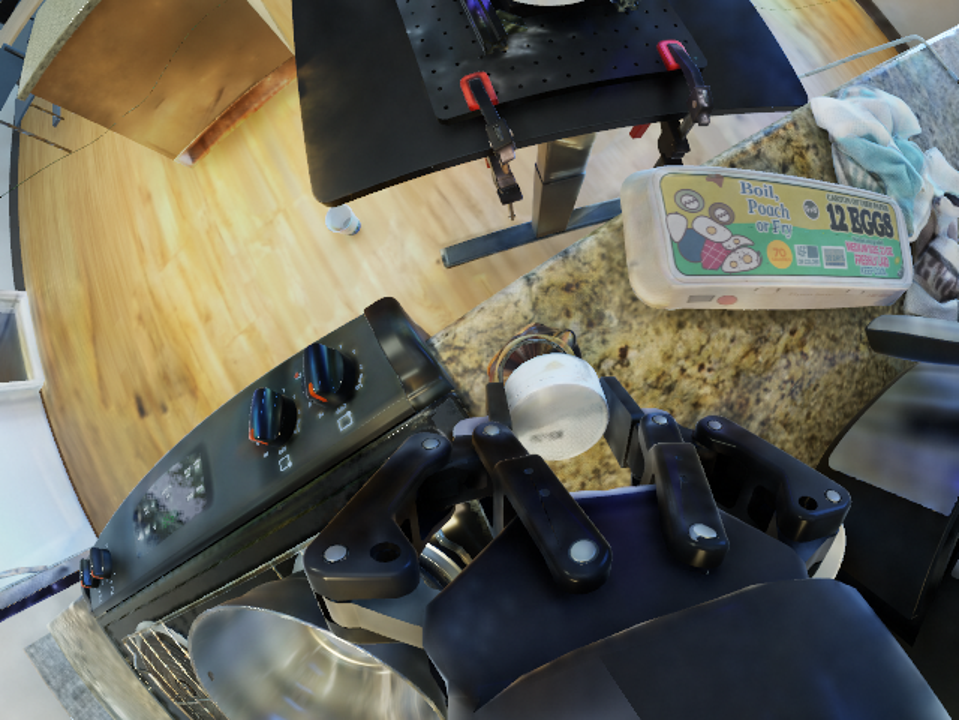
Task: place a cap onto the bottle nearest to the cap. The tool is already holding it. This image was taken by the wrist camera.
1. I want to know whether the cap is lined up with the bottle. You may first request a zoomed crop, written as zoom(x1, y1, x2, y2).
zoom(460, 310, 630, 480)
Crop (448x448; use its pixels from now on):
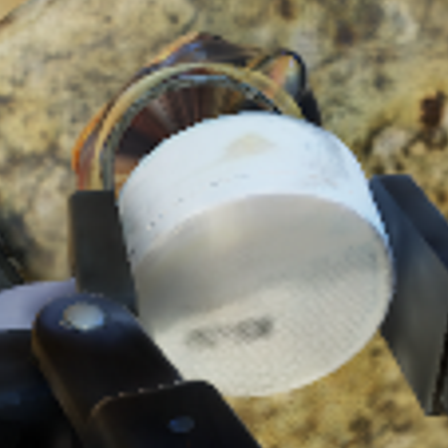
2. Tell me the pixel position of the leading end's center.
[241, 223]
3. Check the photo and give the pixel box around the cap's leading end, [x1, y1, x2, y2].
[111, 111, 368, 321]
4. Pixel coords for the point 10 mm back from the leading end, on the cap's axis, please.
[252, 264]
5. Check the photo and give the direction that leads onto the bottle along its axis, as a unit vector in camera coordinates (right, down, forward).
[0.10, -0.04, 0.99]
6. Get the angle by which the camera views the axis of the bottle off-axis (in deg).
5 deg
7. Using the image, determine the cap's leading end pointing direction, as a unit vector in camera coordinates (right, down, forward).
[-0.02, -0.54, 0.84]
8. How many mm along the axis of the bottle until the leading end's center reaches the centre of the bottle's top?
Hard to tell when looking along the axis: probably 1 to 20 mm. A look from the side would help.
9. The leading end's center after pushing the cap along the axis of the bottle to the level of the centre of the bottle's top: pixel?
[237, 215]
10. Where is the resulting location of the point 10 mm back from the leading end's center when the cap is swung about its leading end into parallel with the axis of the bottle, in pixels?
[246, 232]
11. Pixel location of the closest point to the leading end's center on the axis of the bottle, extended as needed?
[207, 185]
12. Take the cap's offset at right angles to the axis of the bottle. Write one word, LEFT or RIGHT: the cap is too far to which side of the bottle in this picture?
RIGHT
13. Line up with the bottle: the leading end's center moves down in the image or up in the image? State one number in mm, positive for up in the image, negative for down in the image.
5.9
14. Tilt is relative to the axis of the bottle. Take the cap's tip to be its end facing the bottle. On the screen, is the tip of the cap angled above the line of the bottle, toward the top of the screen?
Yes
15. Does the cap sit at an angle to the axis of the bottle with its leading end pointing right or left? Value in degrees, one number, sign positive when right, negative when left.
-6
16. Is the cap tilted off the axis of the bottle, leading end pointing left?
Yes
